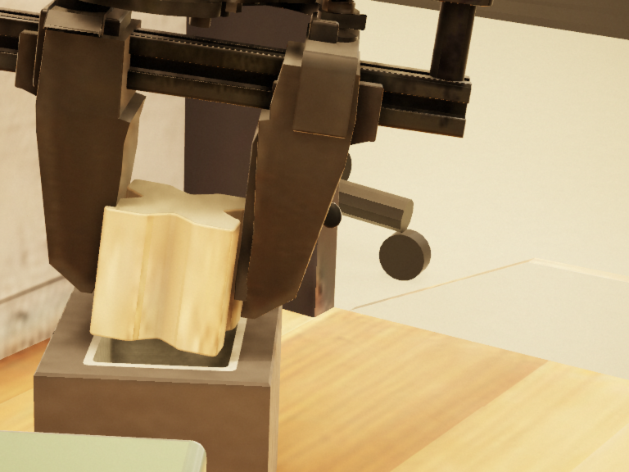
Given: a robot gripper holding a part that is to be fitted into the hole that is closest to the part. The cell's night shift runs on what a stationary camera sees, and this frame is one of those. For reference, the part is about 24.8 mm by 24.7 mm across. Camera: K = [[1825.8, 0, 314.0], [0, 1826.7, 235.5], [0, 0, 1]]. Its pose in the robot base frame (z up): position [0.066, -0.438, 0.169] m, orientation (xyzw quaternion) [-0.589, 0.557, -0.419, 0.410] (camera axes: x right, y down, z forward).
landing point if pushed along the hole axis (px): [166, 340]
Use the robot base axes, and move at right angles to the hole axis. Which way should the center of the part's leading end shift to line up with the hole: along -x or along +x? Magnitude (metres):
+x, 0.0004 m
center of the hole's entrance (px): [167, 339]
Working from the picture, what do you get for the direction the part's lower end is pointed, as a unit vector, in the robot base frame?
[-0.05, 0.11, -0.99]
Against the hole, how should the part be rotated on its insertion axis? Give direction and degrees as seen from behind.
Anticlockwise 6.5°
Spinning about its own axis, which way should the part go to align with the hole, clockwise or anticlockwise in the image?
It should go anticlockwise.
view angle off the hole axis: 68.4 degrees
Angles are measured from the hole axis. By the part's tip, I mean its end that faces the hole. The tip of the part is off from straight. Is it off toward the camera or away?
toward
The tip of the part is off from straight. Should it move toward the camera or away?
away
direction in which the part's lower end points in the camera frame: [-0.14, 0.95, 0.27]
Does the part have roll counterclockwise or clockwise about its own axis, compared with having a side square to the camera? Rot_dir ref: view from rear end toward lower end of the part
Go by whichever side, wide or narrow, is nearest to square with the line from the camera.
clockwise
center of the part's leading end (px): [166, 327]
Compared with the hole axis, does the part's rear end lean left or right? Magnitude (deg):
right, 6.4 degrees
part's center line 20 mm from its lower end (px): [179, 227]
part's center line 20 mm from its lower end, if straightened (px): [167, 228]
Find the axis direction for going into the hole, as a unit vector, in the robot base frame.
[0.00, 0.00, -1.00]
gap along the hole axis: 0.0028 m
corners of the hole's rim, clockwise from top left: [110, 313], [238, 319], [229, 368], [91, 361]
